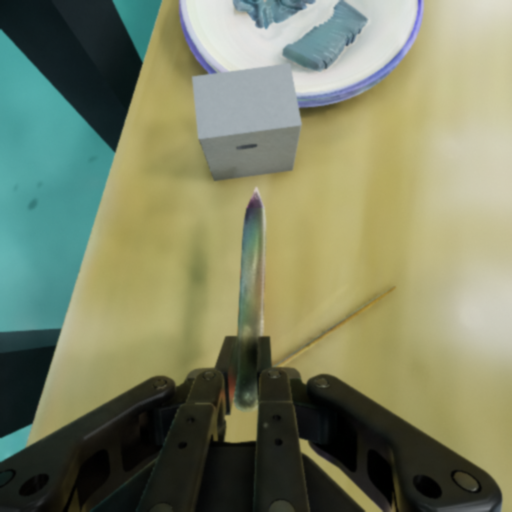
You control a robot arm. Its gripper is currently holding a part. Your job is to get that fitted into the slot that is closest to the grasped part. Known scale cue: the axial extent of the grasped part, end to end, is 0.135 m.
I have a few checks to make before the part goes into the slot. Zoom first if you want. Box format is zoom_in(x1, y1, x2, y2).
zoom_in(180, 80, 350, 250)
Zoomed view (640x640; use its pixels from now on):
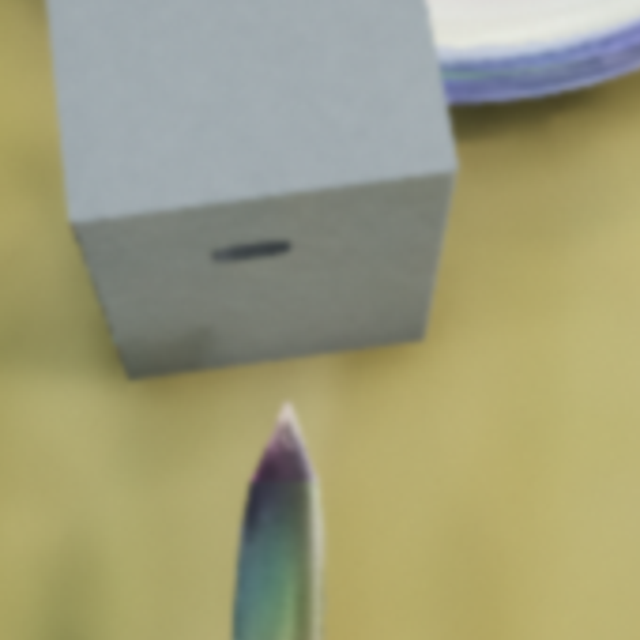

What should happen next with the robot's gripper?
Tilt the part's rear end 10 degrees right, pivoting on its leading end. Move the part 3 mm left and 4 mm away from the camera. Then guide it straight in.

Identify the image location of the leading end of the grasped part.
[287, 402]

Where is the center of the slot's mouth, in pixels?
[250, 251]

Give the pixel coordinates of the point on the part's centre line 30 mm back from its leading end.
[280, 566]

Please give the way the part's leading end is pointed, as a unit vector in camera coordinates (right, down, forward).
[0.04, -0.97, 0.22]

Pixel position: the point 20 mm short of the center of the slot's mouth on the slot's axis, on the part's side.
[264, 349]

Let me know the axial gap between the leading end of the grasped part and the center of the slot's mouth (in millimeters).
33 mm

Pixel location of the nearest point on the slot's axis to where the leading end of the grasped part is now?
[273, 414]

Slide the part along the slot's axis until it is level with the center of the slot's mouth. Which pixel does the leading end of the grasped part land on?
[264, 236]

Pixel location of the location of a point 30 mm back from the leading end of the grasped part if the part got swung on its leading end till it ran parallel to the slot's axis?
[311, 565]
